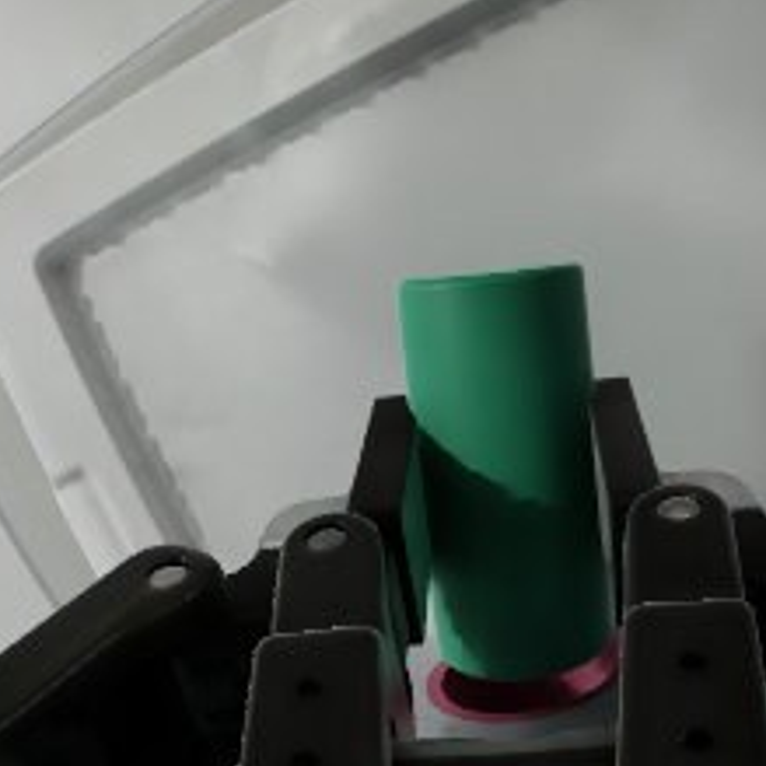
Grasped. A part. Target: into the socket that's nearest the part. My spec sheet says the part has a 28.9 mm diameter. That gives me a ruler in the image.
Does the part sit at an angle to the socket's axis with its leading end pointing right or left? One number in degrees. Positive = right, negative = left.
-6

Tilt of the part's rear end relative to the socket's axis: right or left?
right

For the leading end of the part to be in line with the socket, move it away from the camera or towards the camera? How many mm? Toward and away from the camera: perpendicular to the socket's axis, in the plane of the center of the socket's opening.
towards, 0.1 mm

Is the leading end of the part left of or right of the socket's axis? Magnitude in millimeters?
0.0 mm

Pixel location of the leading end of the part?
[525, 643]

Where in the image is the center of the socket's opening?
[530, 666]

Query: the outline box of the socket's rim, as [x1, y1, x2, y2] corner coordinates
[441, 624, 621, 713]

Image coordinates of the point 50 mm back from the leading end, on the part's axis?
[496, 344]

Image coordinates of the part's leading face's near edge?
[534, 682]

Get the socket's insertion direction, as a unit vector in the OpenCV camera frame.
[0.21, 0.98, 0.03]

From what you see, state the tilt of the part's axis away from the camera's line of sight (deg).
65°

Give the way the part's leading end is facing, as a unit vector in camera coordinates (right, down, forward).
[0.10, 0.99, 0.03]

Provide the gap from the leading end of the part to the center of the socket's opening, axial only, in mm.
4.3 mm

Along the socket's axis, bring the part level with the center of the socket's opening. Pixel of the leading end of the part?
[530, 665]

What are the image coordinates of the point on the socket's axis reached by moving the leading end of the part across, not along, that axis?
[525, 643]
